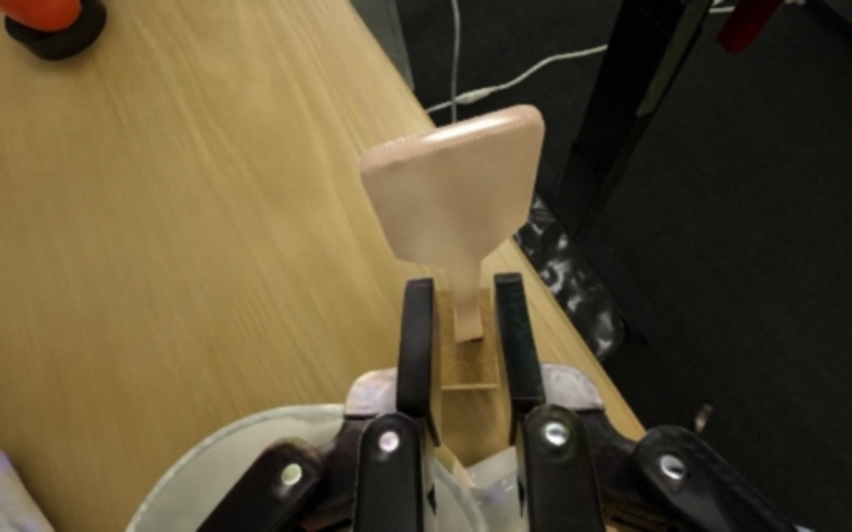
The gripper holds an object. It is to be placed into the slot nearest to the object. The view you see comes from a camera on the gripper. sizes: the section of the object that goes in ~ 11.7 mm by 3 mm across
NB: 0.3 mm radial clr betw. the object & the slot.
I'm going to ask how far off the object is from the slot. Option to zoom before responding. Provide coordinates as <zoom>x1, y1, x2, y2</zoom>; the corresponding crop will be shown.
<zoom>380, 240, 550, 410</zoom>
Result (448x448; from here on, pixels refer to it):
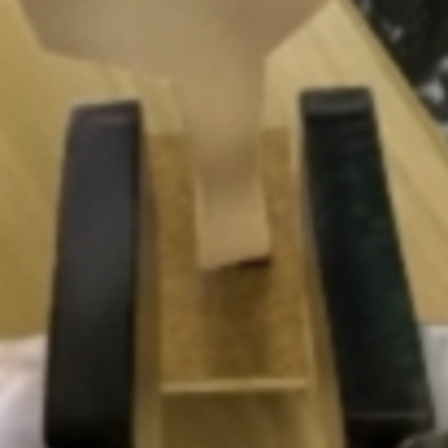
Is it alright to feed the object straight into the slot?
No. Roll the object 13° clockwise, as seen from its rear end. Then slide it straight in.
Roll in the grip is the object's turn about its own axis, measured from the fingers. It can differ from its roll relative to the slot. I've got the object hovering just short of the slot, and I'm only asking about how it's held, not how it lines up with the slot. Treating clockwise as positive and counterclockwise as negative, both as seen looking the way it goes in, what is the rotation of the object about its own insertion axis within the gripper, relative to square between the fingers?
-13°
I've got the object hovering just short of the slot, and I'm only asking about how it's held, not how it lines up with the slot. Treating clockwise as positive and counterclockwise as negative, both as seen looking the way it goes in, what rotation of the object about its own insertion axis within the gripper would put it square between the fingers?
13°
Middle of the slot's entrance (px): (235, 255)
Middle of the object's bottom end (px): (235, 254)
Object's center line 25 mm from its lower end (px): (232, 227)
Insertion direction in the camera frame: [0.13, 0.31, 0.94]
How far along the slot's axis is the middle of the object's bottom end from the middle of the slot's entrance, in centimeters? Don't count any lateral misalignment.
Unclear when looking along the axis: about 0.00 to 0.70 cm. A side view would help.
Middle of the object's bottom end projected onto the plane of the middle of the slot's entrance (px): (235, 256)
